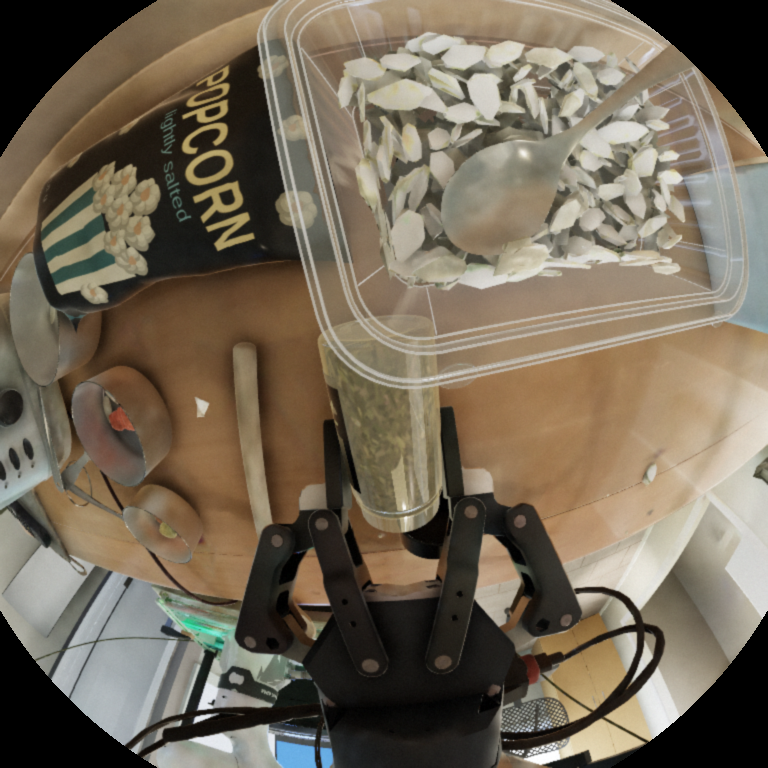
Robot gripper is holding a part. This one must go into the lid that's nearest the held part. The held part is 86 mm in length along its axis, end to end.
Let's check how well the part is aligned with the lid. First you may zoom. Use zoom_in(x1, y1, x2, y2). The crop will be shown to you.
zoom_in(260, 320, 600, 660)
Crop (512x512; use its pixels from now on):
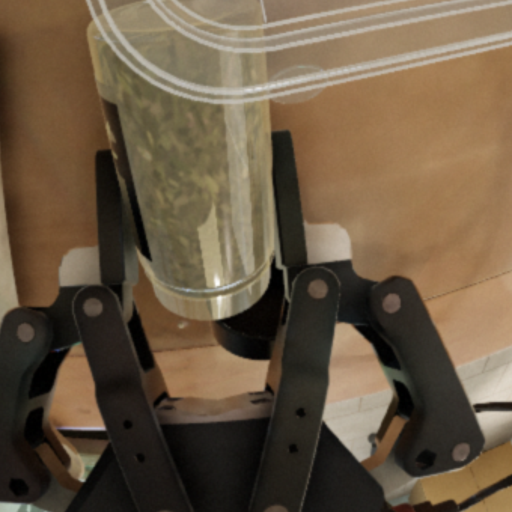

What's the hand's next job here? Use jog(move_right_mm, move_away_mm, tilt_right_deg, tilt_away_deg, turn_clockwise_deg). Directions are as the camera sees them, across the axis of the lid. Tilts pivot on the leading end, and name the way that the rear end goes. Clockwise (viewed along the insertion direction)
jog(19.0, 6.1, 0, 4, 0)

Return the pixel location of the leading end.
[211, 275]

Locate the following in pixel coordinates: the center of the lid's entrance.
[269, 292]

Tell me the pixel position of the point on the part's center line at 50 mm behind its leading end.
[191, 141]

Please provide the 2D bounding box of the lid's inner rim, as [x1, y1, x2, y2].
[209, 254, 328, 336]

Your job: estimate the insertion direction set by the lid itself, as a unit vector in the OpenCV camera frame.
[0.13, 0.94, 0.33]

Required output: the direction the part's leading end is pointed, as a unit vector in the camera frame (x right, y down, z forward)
[0.13, 0.91, 0.39]

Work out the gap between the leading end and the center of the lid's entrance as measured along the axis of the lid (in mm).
16 mm

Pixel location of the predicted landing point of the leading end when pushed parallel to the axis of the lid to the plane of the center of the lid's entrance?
[215, 309]

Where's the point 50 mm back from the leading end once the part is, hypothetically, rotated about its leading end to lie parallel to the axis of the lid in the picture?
[192, 136]
